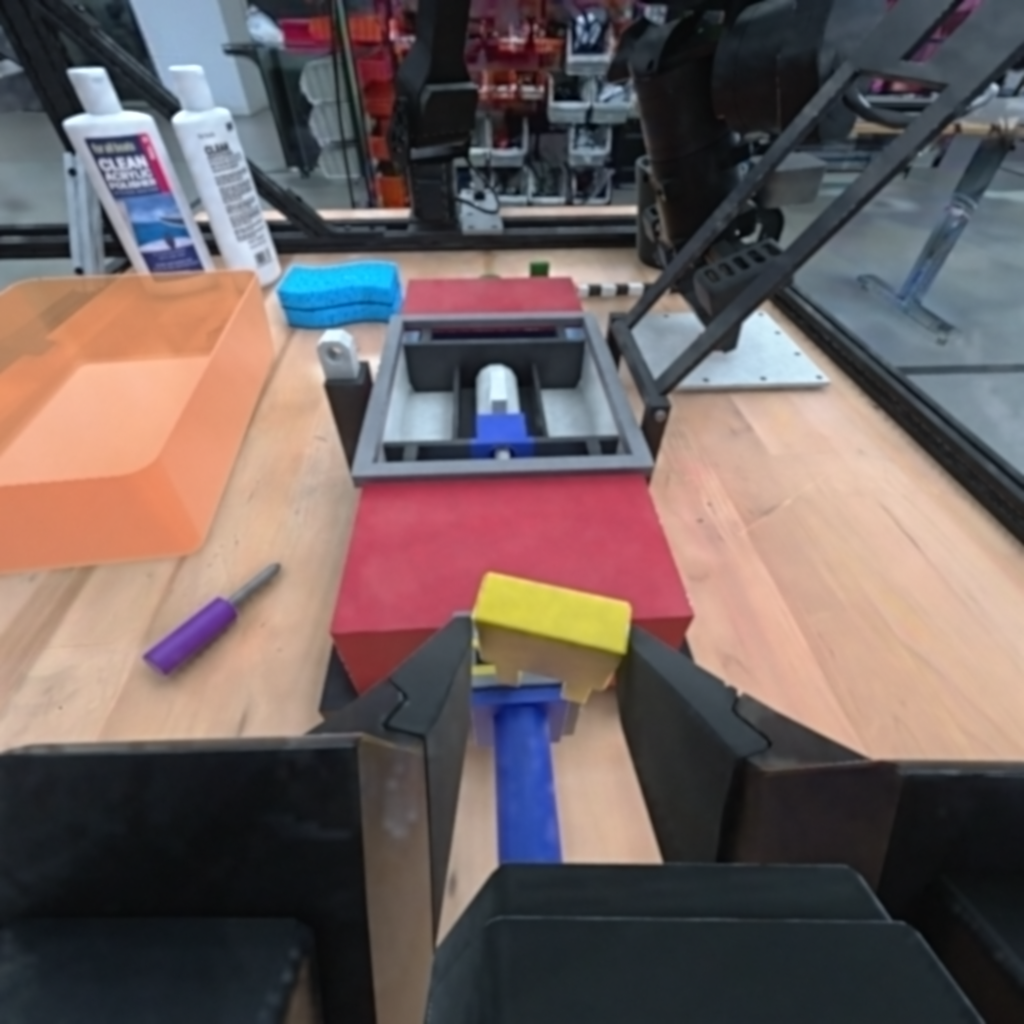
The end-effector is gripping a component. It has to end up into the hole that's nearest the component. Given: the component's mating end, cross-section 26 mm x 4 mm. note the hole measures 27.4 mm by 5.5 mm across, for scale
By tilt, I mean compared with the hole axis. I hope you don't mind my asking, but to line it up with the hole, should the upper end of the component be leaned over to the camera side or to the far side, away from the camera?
Far side
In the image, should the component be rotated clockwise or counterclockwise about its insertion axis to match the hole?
counterclockwise
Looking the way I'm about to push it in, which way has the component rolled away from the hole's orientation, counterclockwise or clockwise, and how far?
Clockwise, 17°.
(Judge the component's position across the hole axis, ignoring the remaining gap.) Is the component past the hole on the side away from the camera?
No
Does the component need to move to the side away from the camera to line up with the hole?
Yes
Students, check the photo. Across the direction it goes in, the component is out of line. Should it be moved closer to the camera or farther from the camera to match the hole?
Farther
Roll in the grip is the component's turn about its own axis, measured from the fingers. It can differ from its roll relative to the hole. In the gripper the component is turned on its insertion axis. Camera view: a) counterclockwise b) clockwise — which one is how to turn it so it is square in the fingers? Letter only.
a
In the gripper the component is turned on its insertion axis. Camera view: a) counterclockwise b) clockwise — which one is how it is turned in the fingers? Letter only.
b
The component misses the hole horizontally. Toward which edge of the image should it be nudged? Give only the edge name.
left
